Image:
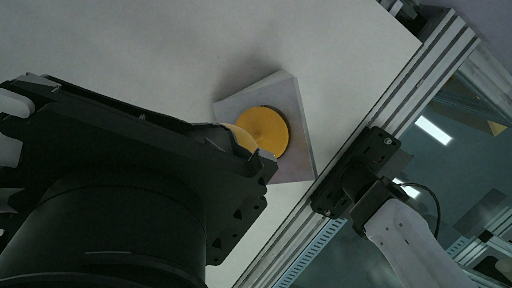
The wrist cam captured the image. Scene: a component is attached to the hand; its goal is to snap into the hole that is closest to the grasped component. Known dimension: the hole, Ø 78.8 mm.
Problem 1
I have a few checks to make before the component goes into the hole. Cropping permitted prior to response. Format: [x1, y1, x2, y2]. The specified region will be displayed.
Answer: [210, 80, 310, 180]
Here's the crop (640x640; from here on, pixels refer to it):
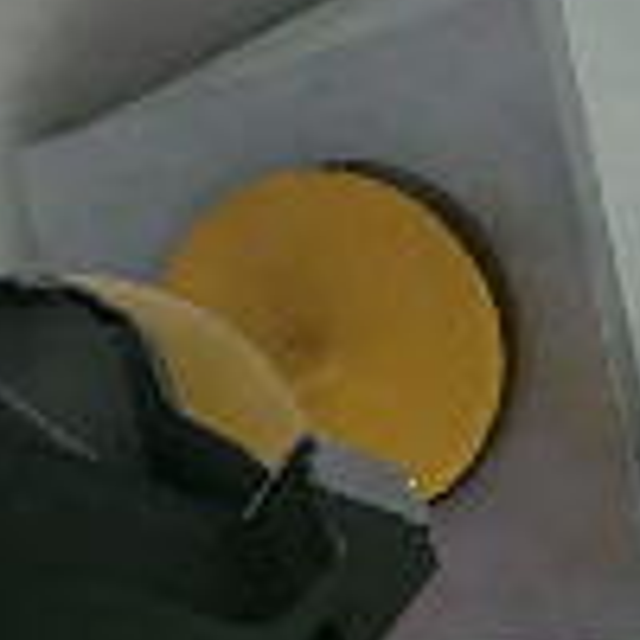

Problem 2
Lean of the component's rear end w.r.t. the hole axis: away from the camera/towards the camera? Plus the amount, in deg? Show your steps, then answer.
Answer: Leading end at [324, 351]
50 mm back along its center line: [234, 415]
If it were straight, that would be at [194, 380]
The difference has a component of 28.4 px towards the camera
At about 4.57 px/mm, that's 28.4 / 4.57 = 6.2 mm
Its rear end leans asin(6.2 / 50) = 7° that way, so its leading end points away from the camera
Answer: Towards, 7°

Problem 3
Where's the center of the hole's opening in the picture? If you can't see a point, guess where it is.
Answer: [349, 343]

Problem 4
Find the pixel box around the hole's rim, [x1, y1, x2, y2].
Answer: [195, 158, 520, 522]

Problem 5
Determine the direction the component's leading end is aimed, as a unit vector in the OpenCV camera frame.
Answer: [0.35, -0.27, 0.90]

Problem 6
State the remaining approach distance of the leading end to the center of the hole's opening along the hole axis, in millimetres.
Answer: Hard to tell from this far: roughly 2 to 38 mm. A closer look would settle it.

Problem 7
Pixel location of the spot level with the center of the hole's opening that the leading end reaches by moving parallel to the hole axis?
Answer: [349, 345]

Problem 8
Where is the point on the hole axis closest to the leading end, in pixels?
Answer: [324, 349]
